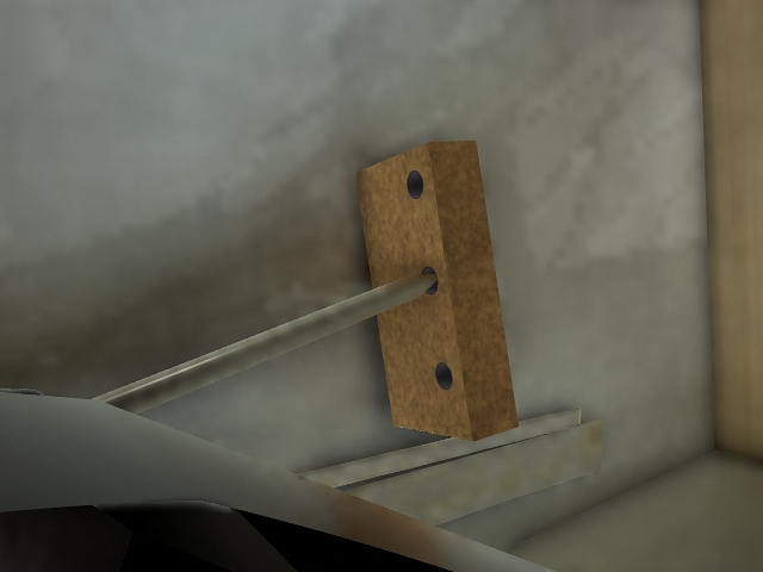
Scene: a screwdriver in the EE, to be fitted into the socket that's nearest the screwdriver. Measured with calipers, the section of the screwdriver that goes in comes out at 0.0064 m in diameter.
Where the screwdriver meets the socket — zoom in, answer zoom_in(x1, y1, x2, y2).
zoom_in(310, 200, 490, 380)
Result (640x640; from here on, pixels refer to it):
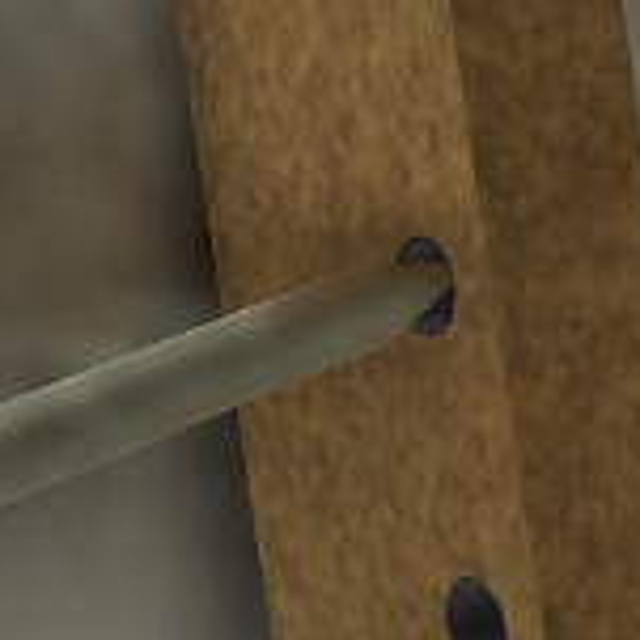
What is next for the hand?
Swing the screwdriver's tail end 10.5° up in the image, pivoting on its leading end. Move the screwdriver 1 mm down in the image and 5 mm away from the camera. Then guide it straight in.
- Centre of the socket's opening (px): (424, 286)
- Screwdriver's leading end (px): (445, 275)
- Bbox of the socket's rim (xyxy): [397, 240, 453, 332]
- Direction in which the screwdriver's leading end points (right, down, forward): [0.79, -0.31, 0.52]
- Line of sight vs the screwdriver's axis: 54.0°
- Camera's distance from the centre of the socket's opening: 19.6 cm
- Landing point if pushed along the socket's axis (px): (458, 273)
